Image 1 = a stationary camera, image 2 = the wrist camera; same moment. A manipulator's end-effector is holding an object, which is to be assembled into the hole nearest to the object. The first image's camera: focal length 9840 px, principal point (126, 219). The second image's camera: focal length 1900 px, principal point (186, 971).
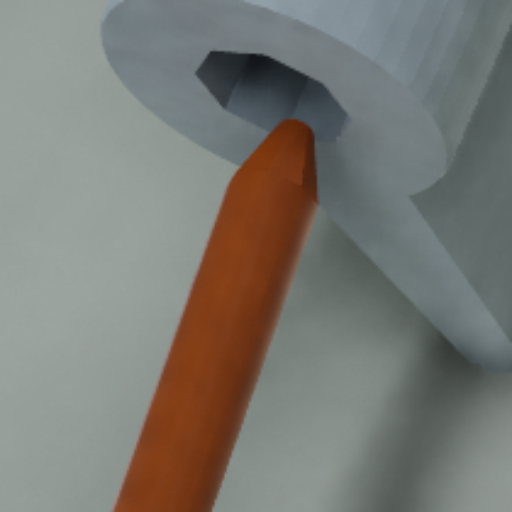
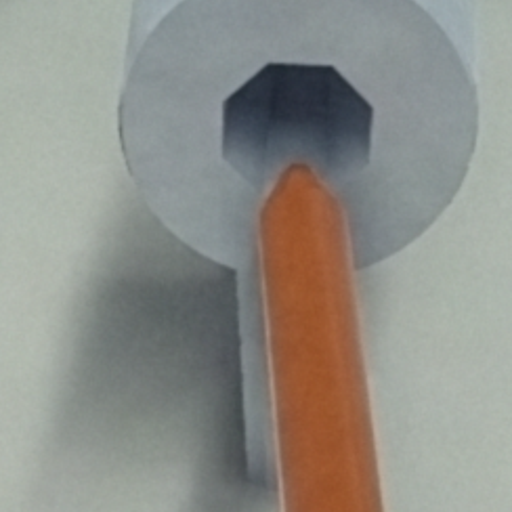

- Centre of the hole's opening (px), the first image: (273, 96)
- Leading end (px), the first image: (296, 128)
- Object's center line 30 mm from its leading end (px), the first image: (174, 474)
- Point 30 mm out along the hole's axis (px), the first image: (118, 446)
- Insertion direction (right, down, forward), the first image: [0.37, -0.83, 0.41]
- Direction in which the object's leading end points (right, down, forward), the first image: [0.30, -0.82, 0.48]
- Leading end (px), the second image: (297, 177)
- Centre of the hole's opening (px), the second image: (296, 133)
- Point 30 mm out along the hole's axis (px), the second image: (277, 408)
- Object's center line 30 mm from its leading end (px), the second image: (325, 445)
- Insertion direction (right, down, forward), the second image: [0.07, -0.85, 0.52]
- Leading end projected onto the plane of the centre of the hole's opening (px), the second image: (297, 174)
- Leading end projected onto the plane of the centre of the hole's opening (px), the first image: (298, 124)
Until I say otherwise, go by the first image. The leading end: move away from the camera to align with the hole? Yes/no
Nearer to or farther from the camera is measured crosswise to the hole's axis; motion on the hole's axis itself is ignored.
No
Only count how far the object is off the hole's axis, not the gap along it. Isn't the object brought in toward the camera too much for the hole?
No
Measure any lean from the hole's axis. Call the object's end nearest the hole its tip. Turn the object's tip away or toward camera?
toward
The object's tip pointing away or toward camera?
away
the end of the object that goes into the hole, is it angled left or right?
left
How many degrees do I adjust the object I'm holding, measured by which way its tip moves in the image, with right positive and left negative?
4°
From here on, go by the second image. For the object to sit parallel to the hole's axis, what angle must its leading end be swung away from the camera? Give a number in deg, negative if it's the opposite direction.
-1
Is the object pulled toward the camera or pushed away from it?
pushed
